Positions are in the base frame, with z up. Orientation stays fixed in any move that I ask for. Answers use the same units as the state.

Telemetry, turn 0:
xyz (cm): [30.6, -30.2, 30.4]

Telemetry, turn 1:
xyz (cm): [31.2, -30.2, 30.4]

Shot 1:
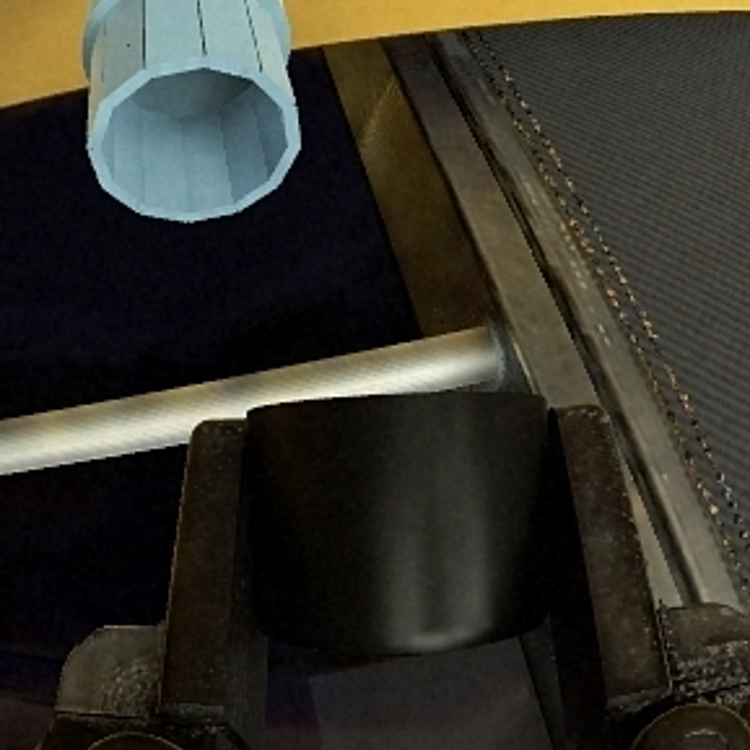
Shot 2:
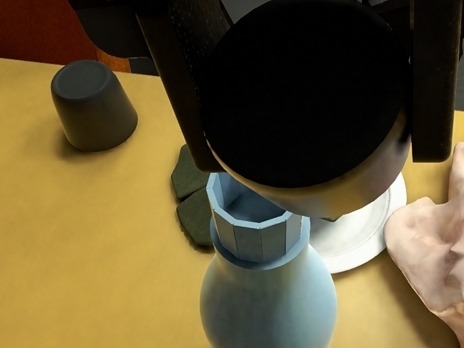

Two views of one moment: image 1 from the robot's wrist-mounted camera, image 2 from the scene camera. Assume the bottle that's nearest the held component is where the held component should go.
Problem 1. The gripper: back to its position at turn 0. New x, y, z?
[30.6, -30.2, 30.4]
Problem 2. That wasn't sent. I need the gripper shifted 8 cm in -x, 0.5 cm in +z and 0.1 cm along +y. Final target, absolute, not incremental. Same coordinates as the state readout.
[23.2, -30.1, 30.9]
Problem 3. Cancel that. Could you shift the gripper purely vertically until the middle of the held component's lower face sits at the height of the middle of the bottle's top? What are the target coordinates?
[31.2, -30.2, 26.2]
